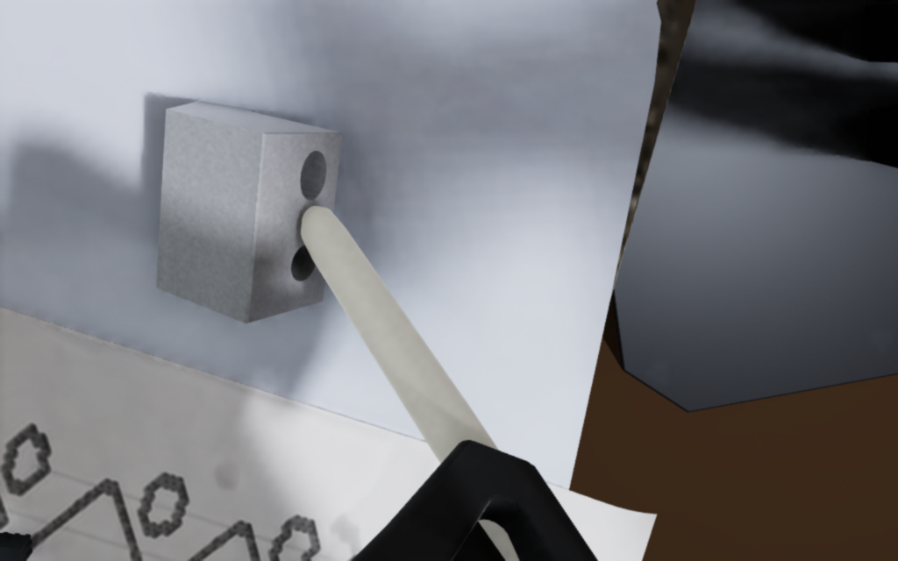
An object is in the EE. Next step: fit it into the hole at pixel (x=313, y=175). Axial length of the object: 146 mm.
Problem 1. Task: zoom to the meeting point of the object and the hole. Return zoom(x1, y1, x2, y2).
zoom(220, 70, 500, 350)
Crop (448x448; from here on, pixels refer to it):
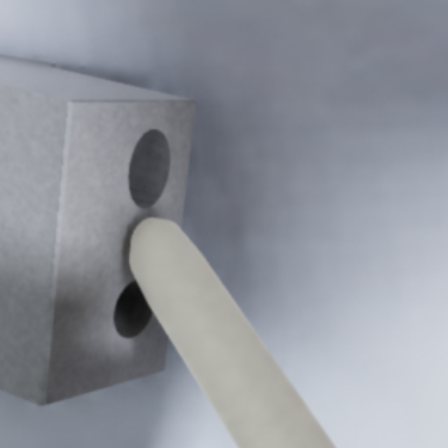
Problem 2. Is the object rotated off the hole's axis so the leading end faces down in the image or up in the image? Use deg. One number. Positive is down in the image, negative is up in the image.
-24
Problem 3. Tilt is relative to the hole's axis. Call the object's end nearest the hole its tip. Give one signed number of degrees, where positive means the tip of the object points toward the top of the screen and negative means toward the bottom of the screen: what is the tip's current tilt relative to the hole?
24
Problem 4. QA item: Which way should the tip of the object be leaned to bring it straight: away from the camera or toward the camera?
The tip should be leaned 21° toward the camera.
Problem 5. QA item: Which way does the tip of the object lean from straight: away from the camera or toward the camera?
The tip leans 21° away from the camera.
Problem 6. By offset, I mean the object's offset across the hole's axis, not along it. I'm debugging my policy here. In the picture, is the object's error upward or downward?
Downward
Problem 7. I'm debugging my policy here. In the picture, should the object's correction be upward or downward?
Upward
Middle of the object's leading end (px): [146, 235]
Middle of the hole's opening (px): [149, 169]
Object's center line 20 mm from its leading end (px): [194, 307]
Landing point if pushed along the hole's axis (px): [136, 232]
